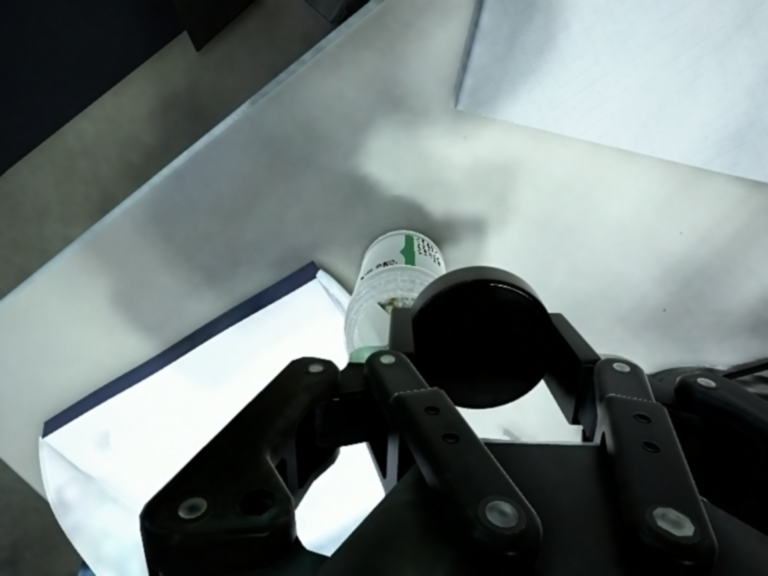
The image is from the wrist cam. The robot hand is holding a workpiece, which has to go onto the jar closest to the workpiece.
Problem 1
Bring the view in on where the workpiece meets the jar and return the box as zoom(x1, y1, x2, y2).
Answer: zoom(220, 120, 660, 560)
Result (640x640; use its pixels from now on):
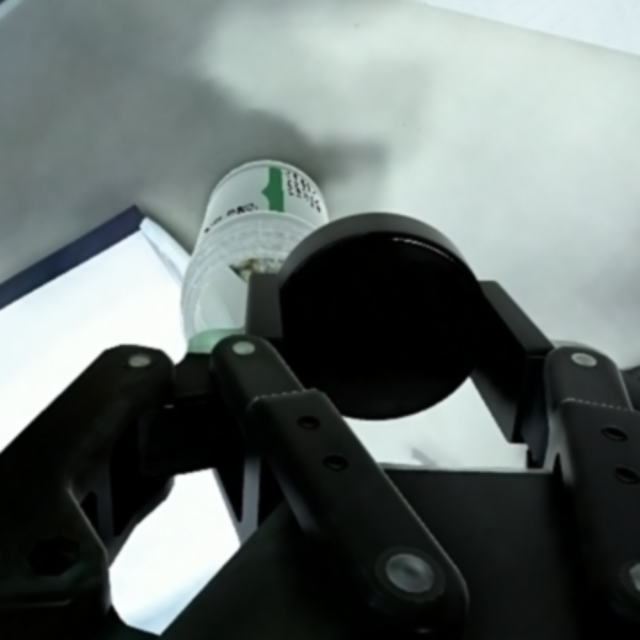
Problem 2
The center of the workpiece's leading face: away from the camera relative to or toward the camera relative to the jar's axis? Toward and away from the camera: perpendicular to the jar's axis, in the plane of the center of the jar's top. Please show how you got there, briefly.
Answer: Leading end at (371, 306), jar at (264, 325)
Gap along the axis ≈ 6.5 mm
Pushed straight on, it lands at (367, 296)
Its miss has a component of 13.4 px toward the camera
Scale that way ≈ 3.55 px/mm
Offset = 13.4 / 3.55 = 3.8 mm
Final answer: toward
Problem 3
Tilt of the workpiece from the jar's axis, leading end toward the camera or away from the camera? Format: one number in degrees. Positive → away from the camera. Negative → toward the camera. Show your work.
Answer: Leading end at (371, 306)
10 mm back along its center line: (376, 327)
If it were straight, that would be at (377, 324)
The difference has a component of 2.7 px away from the camera
At about 3.9 px/mm, that's 2.7 / 3.9 = 0.7 mm
Its tail end leans asin(0.7 / 10) = 4° that way, so its leading end points toward the camera
Final answer: -4
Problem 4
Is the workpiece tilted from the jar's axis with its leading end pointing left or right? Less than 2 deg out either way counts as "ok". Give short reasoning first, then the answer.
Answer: Leading end at (371, 306)
10 mm back along its center line: (376, 327)
If it were straight, that would be at (377, 324)
The difference has a component of 1.0 px left
At about 4.36 px/mm, that's 1.0 / 4.36 = 0.2 mm
Its tail end leans asin(0.2 / 10) = 1° that way, so its leading end points right
Final answer: ok
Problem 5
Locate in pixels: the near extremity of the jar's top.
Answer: (250, 247)
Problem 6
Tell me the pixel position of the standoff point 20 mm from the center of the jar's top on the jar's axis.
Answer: (263, 361)
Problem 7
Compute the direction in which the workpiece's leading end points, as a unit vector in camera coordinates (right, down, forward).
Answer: [0.06, -0.38, 0.92]
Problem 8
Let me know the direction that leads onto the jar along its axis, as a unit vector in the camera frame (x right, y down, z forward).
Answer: [0.05, -0.32, 0.95]
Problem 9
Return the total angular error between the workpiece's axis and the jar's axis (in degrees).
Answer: 4
